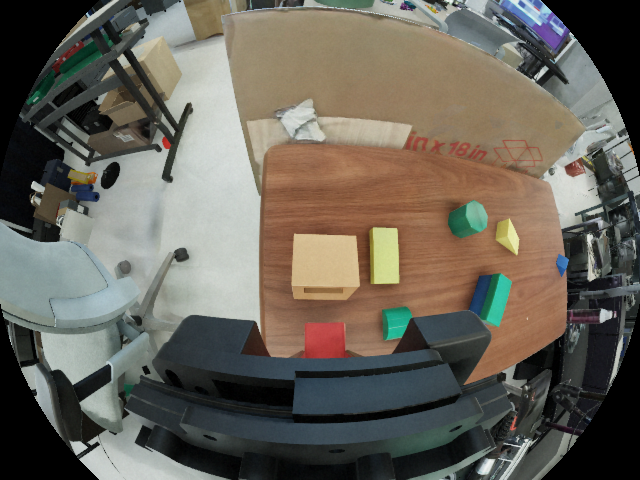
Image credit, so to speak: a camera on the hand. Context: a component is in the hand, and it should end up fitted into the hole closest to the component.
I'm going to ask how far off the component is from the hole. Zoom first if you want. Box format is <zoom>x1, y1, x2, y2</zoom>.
<zoom>270, 260, 400, 390</zoom>
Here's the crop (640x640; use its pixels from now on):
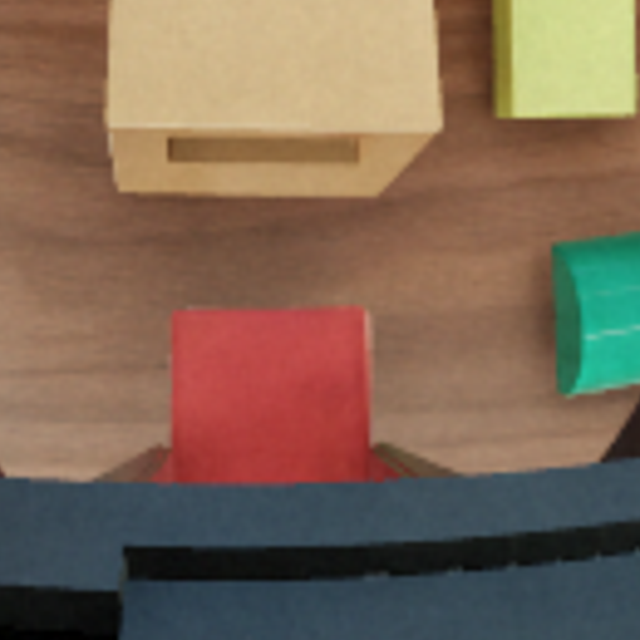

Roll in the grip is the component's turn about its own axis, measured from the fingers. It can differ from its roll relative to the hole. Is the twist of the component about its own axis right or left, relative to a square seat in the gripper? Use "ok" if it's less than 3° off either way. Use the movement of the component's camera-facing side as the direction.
Left

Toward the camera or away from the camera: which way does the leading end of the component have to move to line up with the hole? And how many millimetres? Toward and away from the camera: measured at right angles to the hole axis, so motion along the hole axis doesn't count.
Hard to tell from this view: probably between 4.0 mm toward and 10.0 mm away. I'd look again from closer, or from another side.

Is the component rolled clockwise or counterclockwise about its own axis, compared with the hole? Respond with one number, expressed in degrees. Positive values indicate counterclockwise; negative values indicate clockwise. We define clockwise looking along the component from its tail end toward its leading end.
13
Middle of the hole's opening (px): (269,151)
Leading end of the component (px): (273,310)
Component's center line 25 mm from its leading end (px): (274,473)
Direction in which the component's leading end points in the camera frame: [-0.01, -0.91, 0.42]

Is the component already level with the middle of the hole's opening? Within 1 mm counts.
No
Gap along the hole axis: 25.0 mm
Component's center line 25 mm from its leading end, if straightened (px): (274,473)
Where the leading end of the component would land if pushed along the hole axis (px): (271,151)
